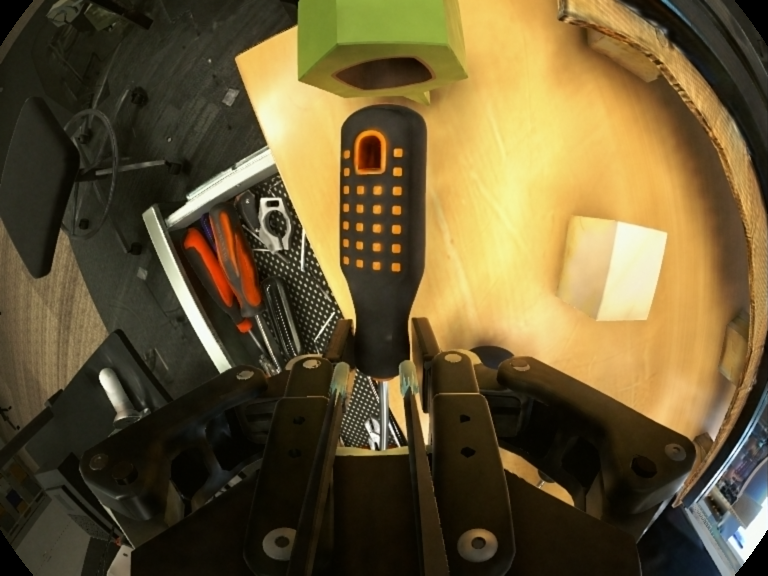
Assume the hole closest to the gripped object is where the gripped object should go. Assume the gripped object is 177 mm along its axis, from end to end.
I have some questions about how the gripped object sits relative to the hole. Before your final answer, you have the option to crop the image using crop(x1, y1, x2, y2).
crop(160, 0, 600, 440)
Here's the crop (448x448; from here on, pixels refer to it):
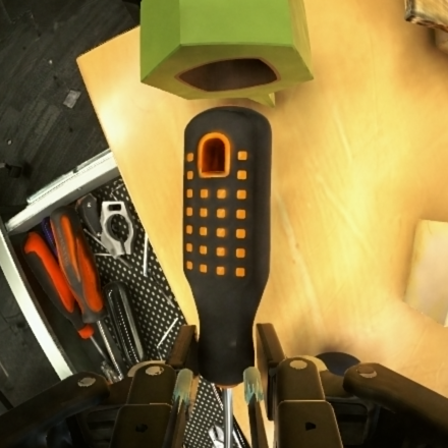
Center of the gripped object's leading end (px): x=230, y=106
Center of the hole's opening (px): x=229, y=76
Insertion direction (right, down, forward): [-0.05, -0.95, -0.30]
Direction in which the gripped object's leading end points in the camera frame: [0.01, -0.96, -0.28]
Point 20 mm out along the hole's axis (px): x=232, y=125
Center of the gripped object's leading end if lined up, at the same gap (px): x=231, y=108
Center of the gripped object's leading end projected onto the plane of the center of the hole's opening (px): x=228, y=74

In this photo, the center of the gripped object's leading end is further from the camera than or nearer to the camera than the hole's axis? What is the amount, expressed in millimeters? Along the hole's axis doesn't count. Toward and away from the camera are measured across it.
Nearer, 2.7 mm

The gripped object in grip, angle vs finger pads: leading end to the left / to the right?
Right

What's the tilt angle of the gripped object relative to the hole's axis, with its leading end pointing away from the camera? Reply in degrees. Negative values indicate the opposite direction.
+1

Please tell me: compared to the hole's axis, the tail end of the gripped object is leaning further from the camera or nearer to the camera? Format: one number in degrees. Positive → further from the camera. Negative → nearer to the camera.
-1
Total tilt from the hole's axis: 4 degrees
